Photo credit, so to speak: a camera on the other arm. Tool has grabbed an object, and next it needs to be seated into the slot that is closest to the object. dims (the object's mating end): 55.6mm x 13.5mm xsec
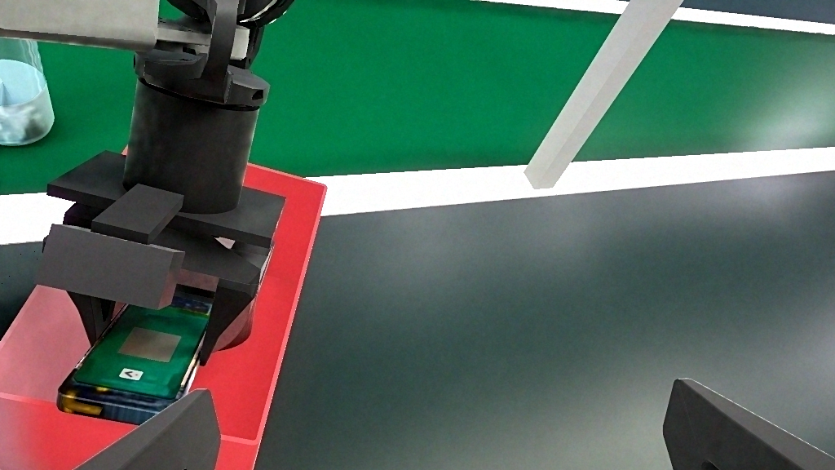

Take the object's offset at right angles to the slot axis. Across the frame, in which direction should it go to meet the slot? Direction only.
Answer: left
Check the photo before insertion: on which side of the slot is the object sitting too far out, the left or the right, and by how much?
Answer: The right, 2 mm
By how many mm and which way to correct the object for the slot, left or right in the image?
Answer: 2 mm left
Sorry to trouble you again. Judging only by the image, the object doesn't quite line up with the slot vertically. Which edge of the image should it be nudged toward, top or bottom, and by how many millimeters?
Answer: Top, 3 mm
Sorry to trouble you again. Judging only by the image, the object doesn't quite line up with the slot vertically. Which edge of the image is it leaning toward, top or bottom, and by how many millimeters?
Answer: Bottom, 3 mm
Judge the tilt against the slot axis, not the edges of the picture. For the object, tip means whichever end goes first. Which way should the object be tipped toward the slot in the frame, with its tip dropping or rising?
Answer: dropping
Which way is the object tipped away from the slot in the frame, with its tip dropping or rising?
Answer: rising
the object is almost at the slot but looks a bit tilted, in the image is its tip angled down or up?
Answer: its tip is angled up.
